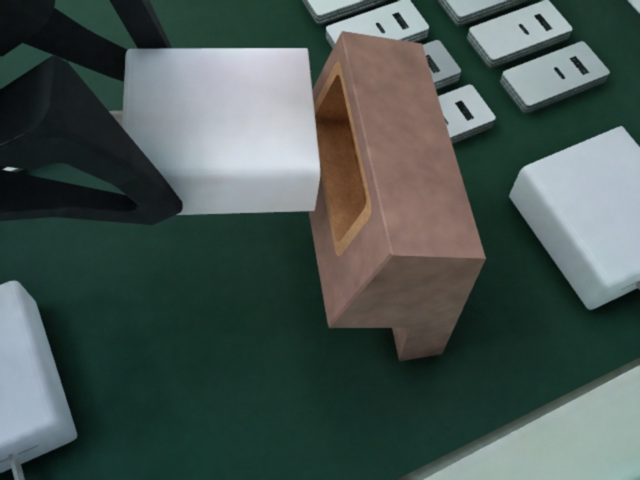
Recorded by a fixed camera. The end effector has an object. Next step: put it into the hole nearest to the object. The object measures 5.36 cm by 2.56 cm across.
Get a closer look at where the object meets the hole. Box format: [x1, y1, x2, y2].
[50, 0, 430, 380]
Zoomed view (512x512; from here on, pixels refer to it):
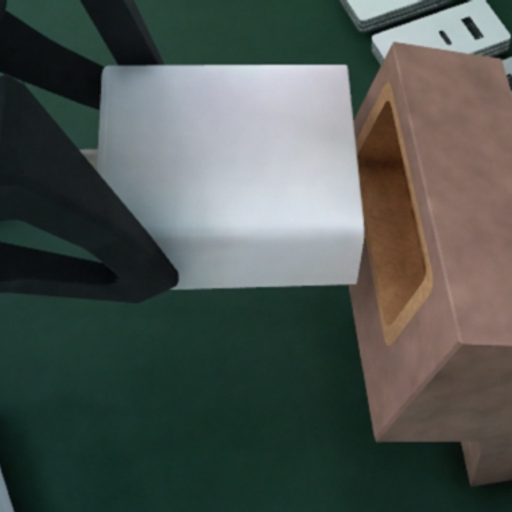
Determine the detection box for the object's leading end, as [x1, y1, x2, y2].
[340, 59, 365, 288]
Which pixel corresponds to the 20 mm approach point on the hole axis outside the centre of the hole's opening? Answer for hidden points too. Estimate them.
(312, 205)
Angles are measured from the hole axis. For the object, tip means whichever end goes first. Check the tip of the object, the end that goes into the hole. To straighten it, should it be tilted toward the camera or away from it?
Away from it
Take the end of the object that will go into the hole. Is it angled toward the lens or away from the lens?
Toward the lens
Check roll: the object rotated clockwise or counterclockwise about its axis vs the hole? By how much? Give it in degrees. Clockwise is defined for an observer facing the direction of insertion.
2° clockwise
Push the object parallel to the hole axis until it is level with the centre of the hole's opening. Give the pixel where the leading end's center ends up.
(378, 176)
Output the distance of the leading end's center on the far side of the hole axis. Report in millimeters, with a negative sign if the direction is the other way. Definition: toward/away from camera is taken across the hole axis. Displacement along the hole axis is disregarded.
8.8
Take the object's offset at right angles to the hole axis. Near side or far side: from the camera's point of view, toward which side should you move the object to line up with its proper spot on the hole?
Near side
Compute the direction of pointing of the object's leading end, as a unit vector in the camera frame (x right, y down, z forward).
[0.99, -0.03, 0.12]
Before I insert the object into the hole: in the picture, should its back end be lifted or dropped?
Lifted
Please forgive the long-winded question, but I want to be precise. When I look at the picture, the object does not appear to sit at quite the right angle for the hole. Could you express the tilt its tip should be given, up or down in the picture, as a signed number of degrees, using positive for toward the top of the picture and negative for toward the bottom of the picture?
-6°
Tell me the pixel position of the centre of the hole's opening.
(387, 212)
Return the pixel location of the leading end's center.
(351, 173)
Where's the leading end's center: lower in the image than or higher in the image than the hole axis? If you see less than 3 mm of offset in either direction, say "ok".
Higher
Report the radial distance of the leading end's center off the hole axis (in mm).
12.4
